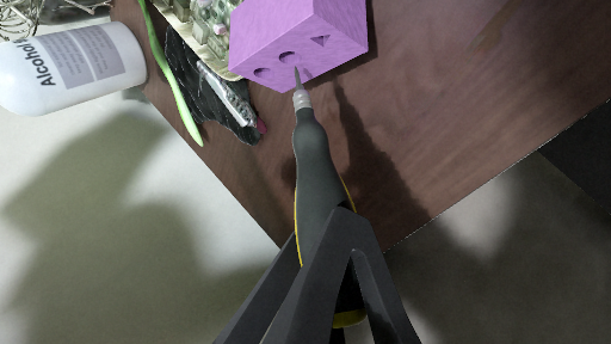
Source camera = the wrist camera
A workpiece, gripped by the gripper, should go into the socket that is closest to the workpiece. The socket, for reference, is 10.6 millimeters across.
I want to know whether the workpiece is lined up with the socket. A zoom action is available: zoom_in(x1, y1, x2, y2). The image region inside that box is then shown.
zoom_in(250, 30, 370, 150)
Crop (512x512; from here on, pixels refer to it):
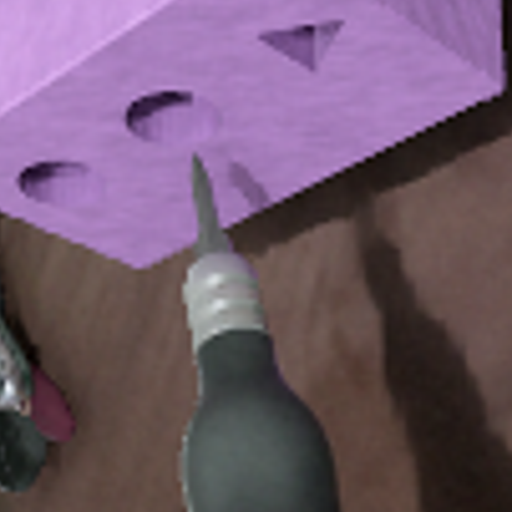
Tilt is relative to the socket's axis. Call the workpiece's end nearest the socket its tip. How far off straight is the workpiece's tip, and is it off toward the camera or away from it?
10°, away from the camera
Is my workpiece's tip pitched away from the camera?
Yes.
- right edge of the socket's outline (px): (222, 120)
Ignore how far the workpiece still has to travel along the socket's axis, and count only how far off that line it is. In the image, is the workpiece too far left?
No
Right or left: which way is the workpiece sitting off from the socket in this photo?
right
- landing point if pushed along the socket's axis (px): (195, 116)
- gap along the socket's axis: 4.6 mm
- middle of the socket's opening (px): (173, 119)
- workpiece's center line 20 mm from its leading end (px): (226, 310)
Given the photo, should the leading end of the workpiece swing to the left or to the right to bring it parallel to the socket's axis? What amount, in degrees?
9° right
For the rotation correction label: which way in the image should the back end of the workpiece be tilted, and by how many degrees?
Left, 9°
